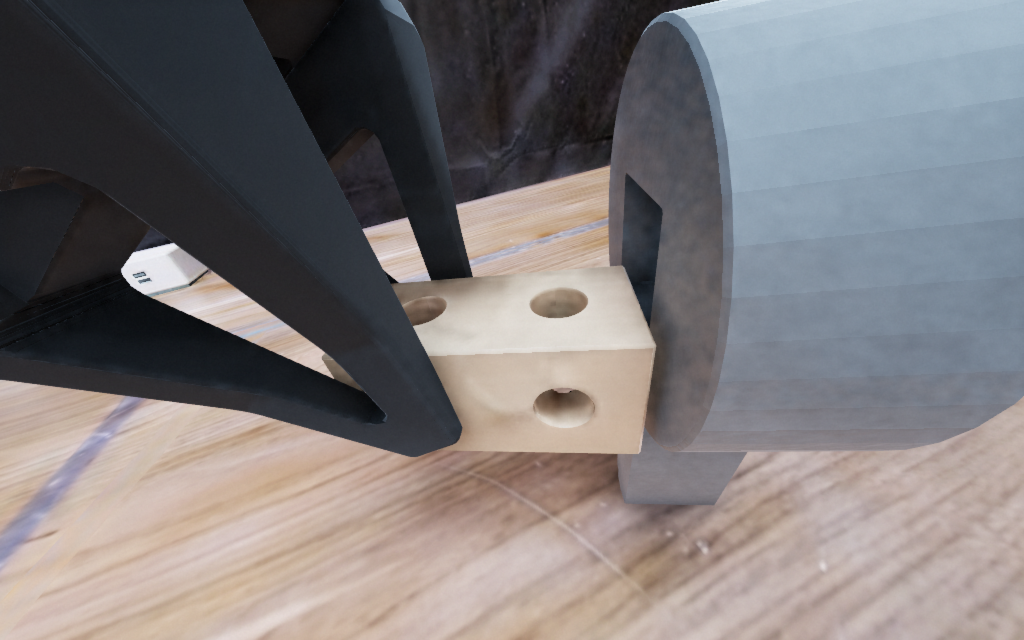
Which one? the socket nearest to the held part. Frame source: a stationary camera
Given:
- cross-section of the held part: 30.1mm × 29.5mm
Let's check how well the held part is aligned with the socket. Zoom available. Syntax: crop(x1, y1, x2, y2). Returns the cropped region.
crop(270, 50, 860, 640)
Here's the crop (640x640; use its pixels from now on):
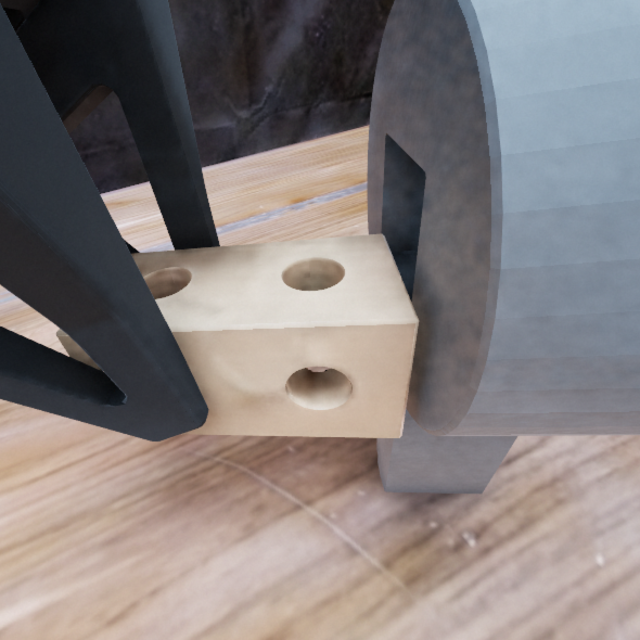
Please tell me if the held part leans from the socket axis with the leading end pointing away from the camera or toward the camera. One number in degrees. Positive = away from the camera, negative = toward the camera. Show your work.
If it were straight, the held part would be seen about 79° from end-on
It's seen about 79° from end-on
Its tail end leans 79 - 79 = 0°
Answer: 0
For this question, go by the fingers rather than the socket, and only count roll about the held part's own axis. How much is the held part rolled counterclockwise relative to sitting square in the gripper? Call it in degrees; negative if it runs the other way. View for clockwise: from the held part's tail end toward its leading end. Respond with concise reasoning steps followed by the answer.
Across its leading end, its midline runs from [388, 380] to [398, 267]
Square in the fingers, that would run from [388, 381] to [398, 266]
So it's rolled about 1° clockwise
Answer: -1
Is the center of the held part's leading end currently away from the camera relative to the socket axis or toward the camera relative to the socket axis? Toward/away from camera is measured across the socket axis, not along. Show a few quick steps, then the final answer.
Leading end at [392, 330], socket at [396, 226]
Gap along the axis ≈ 3.0 mm
Pushed straight in, it lands at [408, 330]
Its miss has a component of 4.7 px toward the camera
Scale that way ≈ 1.16 px/mm
Offset = 4.7 / 1.16 = 4.1 mm
Answer: Toward
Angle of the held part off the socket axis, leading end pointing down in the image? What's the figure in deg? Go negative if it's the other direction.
1
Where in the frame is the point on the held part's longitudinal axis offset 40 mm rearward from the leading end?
[205, 336]
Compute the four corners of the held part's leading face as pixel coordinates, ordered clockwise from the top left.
[384, 232], [420, 320], [402, 440], [377, 336]
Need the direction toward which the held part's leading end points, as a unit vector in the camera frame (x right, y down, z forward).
[0.98, -0.05, -0.17]
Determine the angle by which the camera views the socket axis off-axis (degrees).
78°
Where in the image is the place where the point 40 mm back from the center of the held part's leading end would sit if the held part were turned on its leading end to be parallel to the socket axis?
[205, 340]
